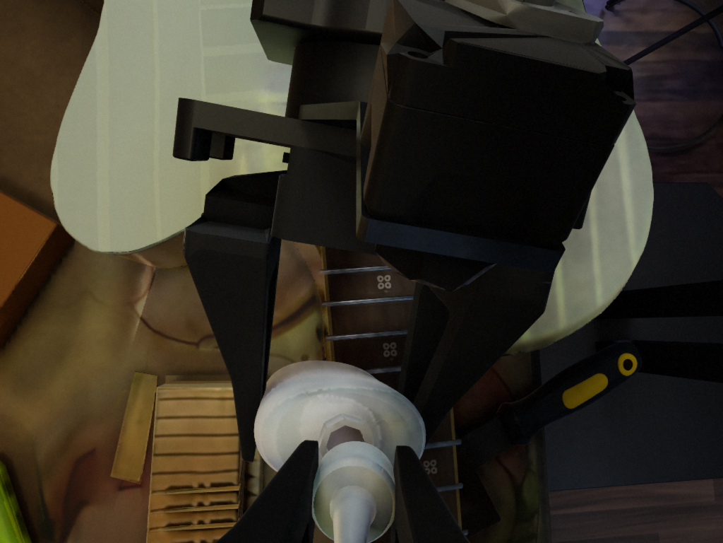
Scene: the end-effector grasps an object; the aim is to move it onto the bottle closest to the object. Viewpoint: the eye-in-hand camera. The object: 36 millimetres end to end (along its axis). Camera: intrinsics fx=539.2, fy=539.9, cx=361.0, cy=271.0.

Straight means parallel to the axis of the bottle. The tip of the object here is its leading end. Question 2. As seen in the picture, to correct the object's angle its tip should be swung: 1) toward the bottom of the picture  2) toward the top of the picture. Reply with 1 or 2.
1

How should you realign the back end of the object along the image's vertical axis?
Tilt it up

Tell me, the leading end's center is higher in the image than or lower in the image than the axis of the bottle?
lower

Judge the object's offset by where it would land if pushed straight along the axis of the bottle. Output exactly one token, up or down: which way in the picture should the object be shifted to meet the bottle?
up

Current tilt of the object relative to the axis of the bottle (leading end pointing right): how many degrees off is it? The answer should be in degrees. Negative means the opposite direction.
9

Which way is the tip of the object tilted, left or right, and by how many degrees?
Right, 9 degrees

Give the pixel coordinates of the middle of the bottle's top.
(346, 446)

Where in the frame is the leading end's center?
(355, 481)

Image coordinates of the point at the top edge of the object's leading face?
(355, 441)

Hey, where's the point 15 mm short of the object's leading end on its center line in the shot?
(352, 513)

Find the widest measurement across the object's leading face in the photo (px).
81

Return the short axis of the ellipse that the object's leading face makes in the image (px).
80

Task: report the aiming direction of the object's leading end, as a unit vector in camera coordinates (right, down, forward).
[0.02, 0.01, 1.00]

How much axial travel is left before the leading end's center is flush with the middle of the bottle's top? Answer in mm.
Can't tell exactly from nearly end-on: probably 4 to 18 mm. A side view would help.

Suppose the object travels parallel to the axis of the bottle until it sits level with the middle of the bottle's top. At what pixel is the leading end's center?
(348, 464)

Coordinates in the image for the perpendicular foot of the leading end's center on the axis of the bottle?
(353, 461)
